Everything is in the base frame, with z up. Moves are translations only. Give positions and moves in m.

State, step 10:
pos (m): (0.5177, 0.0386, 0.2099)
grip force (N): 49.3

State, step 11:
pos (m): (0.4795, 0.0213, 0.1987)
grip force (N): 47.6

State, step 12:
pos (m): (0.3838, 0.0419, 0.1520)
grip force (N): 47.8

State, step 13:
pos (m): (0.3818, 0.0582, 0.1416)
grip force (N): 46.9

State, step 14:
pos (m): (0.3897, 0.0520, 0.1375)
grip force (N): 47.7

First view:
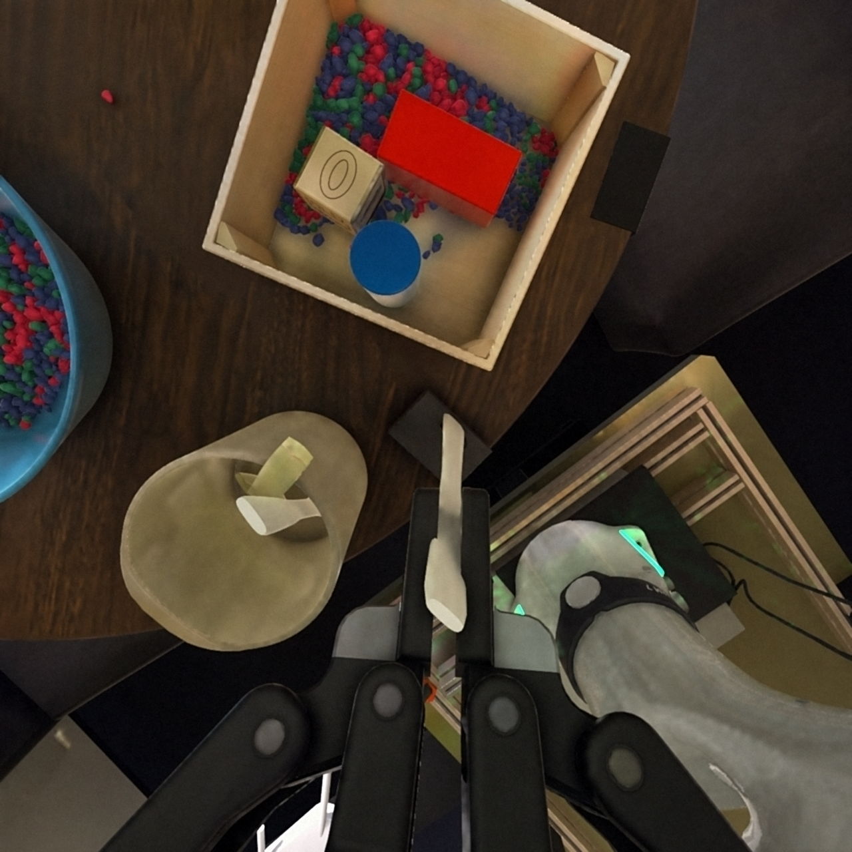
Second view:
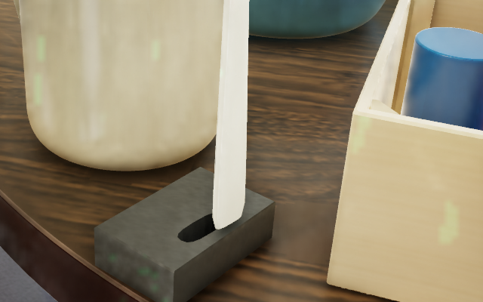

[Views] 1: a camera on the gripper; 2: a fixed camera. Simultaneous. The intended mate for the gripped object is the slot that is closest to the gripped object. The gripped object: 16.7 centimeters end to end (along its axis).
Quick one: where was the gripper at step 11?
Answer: (0.4795, 0.0213, 0.1987)
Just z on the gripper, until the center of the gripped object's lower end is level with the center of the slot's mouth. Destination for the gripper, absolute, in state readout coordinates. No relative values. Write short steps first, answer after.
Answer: Now at (0.3897, 0.0520, 0.1375)
Move by (0.0000, 0.0000, -0.0018)
x: 0.3897 + 0.0000 = 0.3897
y: 0.0520 + 0.0000 = 0.0520
z: 0.1375 - 0.0018 = 0.1357
So: (0.3897, 0.0520, 0.1357)
